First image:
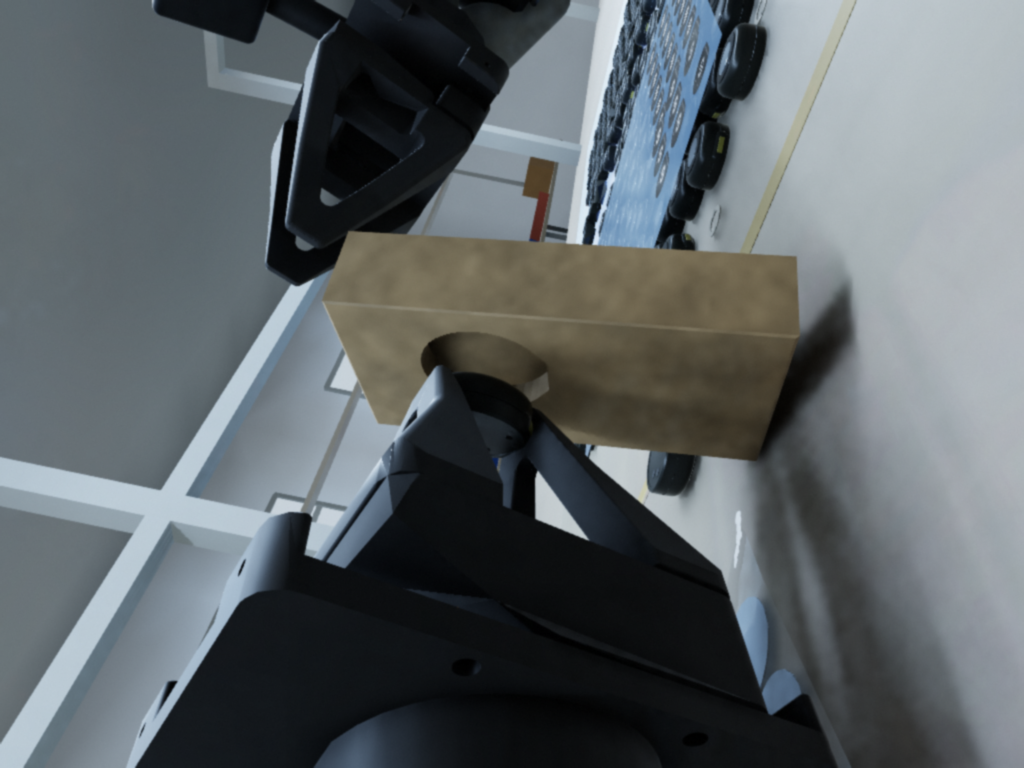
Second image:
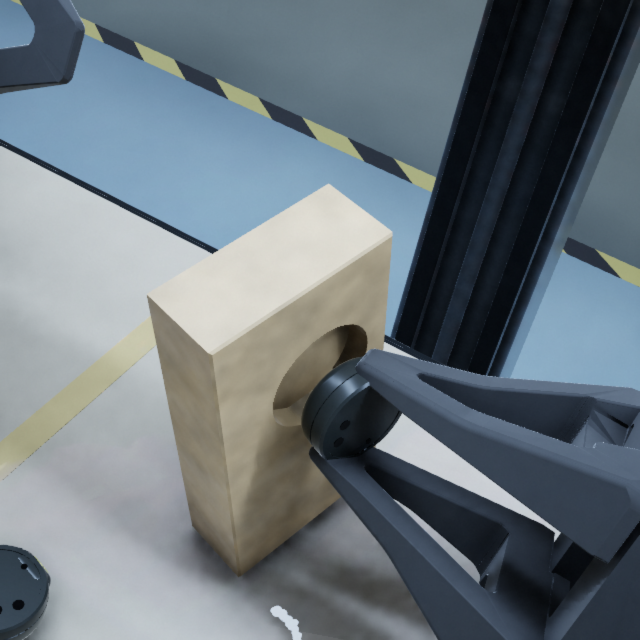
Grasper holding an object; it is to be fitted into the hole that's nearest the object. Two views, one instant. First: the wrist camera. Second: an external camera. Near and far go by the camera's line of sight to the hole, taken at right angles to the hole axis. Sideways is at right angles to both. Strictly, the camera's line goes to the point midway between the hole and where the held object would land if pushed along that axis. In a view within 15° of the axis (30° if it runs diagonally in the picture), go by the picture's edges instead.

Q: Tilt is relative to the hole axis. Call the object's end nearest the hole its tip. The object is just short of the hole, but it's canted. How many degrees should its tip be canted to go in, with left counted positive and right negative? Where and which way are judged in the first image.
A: +1.8°
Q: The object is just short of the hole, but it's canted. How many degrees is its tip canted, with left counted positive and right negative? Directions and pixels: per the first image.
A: -1.8°
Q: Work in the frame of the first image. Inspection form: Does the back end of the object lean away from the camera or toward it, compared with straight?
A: The back end leans 5.8° away from the camera.
